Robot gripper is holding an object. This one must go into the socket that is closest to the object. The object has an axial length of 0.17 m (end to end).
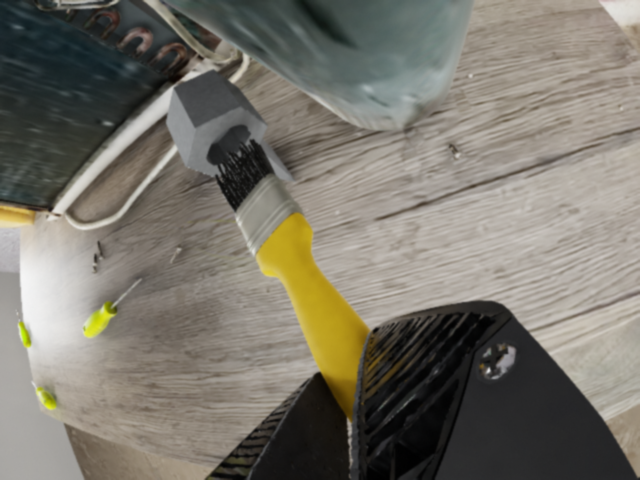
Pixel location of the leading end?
(237, 162)
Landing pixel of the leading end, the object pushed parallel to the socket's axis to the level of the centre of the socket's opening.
(224, 140)
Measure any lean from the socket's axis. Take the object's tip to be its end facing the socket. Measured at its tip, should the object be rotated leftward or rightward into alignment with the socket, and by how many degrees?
Leftward, 2°
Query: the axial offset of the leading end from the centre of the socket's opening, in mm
17.8
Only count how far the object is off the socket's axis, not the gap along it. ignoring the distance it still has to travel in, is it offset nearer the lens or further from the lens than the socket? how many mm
nearer the lens, 4.7 mm
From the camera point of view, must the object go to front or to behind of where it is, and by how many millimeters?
To behind, 4.7 mm
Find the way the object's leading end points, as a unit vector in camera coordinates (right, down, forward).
[-0.46, -0.67, 0.59]
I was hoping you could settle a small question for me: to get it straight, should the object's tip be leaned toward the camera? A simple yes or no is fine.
Yes
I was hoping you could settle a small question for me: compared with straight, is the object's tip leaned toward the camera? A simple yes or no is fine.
No
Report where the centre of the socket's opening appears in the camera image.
(227, 145)
